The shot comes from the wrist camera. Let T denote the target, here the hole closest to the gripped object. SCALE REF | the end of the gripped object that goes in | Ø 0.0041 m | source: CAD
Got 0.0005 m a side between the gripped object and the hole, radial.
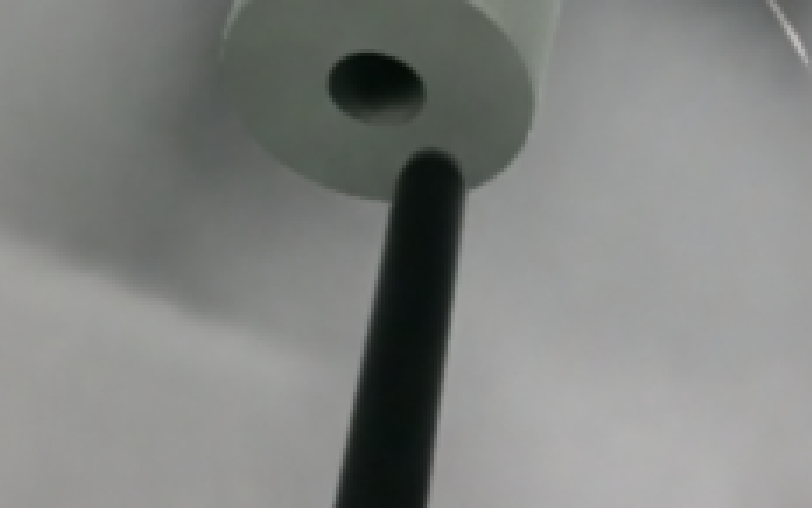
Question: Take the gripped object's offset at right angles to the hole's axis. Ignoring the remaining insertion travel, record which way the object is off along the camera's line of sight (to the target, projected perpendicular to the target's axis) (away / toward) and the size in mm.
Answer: Away, 1.3 mm

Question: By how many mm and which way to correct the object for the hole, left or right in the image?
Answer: 3.9 mm left

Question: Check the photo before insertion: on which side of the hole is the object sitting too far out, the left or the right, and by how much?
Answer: The right, 3.9 mm

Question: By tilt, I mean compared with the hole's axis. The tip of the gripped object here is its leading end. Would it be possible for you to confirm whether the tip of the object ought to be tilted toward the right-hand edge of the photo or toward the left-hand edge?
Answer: It ought to be tilted toward the right-hand edge.

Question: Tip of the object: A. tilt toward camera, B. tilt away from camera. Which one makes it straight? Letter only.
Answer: A

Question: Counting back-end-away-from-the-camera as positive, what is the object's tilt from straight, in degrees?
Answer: -2 degrees

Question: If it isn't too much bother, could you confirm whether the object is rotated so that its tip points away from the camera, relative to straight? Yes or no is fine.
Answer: Yes
